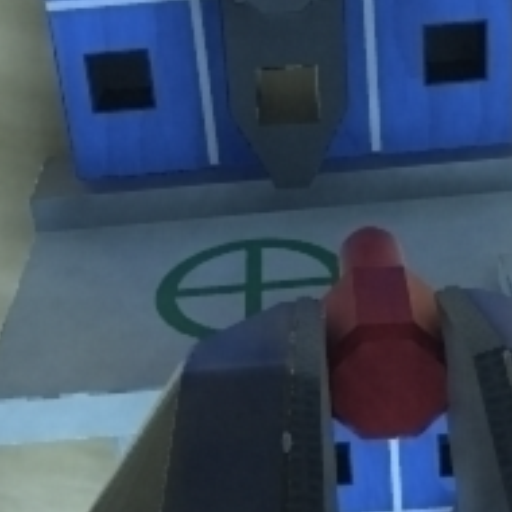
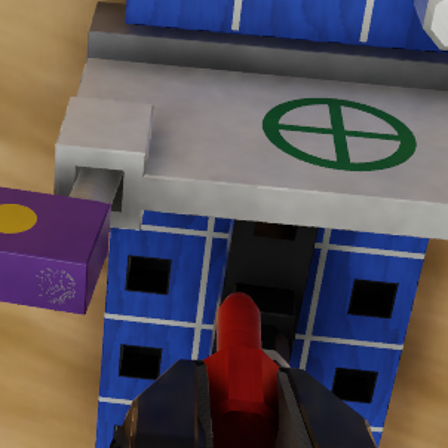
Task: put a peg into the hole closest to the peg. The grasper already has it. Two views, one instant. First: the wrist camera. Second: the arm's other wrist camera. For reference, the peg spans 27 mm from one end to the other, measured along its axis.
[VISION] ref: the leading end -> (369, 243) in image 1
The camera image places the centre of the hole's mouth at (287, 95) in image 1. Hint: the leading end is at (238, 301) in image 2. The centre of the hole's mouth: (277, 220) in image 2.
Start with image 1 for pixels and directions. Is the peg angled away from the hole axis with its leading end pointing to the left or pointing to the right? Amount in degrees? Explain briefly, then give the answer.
Leading end at (369, 243)
20 mm back along its center line: (382, 344)
If it were straight, that would be at (387, 357)
The difference has a component of 3.6 px to the left
At about 11.63 px/mm, that's 3.6 / 11.63 = 0.3 mm
Its tail end leans asin(0.3 / 20) = 1° that way, so its leading end points to the right
So: right, 1 degree
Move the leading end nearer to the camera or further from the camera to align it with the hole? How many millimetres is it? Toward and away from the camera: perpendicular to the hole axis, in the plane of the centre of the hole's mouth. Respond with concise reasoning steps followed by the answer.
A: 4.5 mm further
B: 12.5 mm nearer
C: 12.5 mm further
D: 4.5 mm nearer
Image 1: leading end at (369, 243), hole at (287, 95)
Image 2: leading end at (238, 301), hole at (277, 220)
Let g be the gap along the axis, d the offset away from image 1's camera, and s the offset to the right in image 1
s ≈ 7.2 mm
In image 1 it looks 15.4 mm out along the axis: 0.38 g + 0.92 d - 0.06 s = 15.4
In image 2 it looks 12.0 mm out along the axis: 0.54 g - 0.84 d - 0.12 s = 12.0
Solving: g = 30.8 mm, d = 4.5 mm
So: D
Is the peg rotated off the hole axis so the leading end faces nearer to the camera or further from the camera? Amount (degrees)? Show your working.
If it were straight, the peg would be seen about 30° from end-on
It's seen about 26° from end-on
Its tail end leans 30 - 26 = 4° nearer to the camera, so its leading end points further from the camera
So: further, 4 degrees
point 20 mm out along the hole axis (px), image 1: (291, 165)
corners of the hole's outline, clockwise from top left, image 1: (254, 68), (317, 64), (320, 122), (258, 126)
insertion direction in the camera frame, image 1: [-0.01, -0.44, 0.90]
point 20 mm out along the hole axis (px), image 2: (280, 286)
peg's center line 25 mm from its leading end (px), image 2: (240, 424)
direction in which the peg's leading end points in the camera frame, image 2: [0.06, -0.54, 0.84]
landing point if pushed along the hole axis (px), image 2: (238, 195)
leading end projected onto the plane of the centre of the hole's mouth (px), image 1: (349, 122)
